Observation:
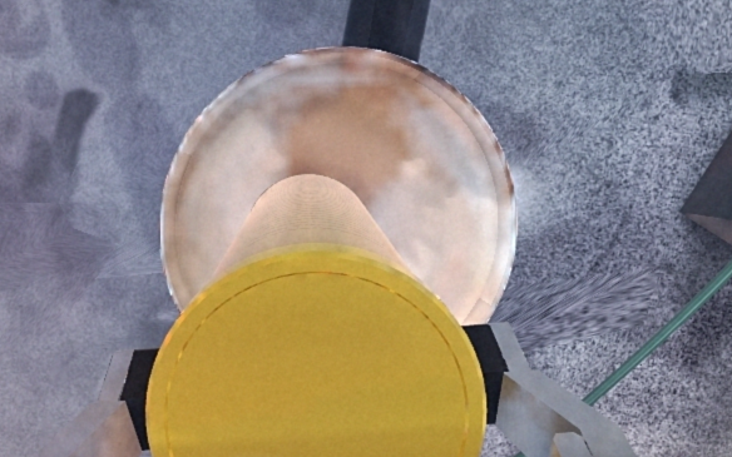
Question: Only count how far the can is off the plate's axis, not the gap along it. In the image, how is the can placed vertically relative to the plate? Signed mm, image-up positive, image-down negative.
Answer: -2.4 mm
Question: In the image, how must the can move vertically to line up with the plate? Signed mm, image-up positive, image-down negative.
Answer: +2.4 mm
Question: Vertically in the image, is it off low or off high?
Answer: Low
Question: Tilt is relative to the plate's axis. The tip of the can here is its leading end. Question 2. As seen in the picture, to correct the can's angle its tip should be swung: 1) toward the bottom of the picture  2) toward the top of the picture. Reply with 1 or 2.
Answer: 1
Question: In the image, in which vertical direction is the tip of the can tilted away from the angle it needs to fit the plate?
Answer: Up
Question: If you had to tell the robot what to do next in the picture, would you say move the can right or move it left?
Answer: I'd say move it right.
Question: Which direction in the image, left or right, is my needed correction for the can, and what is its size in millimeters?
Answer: Right, 16.8 mm
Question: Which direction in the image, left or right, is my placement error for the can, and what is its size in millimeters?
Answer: Left, 16.8 mm
